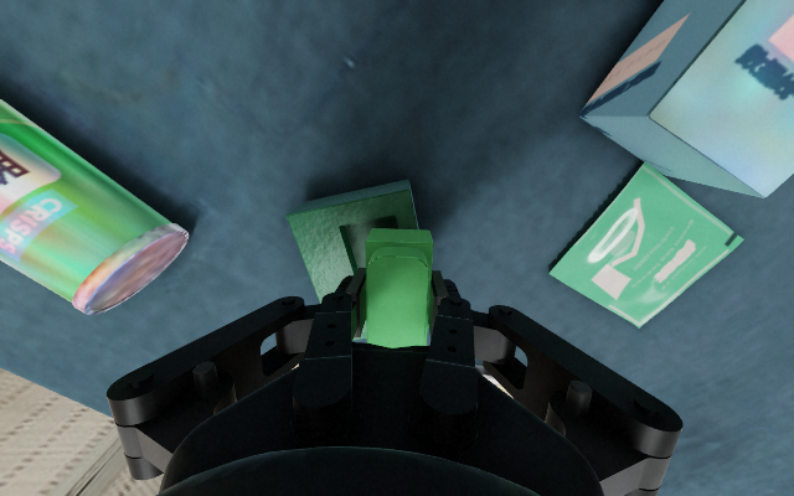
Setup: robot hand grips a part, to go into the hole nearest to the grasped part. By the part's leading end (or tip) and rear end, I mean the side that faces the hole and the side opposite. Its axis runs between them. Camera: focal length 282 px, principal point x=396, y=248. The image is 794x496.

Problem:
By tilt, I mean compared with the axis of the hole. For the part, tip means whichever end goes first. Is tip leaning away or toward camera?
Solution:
away
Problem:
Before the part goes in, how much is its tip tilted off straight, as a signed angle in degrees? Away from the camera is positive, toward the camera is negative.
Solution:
+4°
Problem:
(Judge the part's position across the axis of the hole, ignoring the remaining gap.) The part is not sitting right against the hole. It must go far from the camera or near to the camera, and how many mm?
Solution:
Far from the camera, by 2.9 mm.
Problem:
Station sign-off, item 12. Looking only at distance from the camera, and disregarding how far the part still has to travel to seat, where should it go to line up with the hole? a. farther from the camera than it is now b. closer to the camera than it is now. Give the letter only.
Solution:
a
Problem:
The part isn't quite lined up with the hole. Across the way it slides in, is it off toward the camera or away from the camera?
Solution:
toward
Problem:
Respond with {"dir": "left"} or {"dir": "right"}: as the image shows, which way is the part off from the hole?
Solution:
{"dir": "right"}
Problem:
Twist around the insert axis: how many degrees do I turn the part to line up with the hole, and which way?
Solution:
14°, counterclockwise
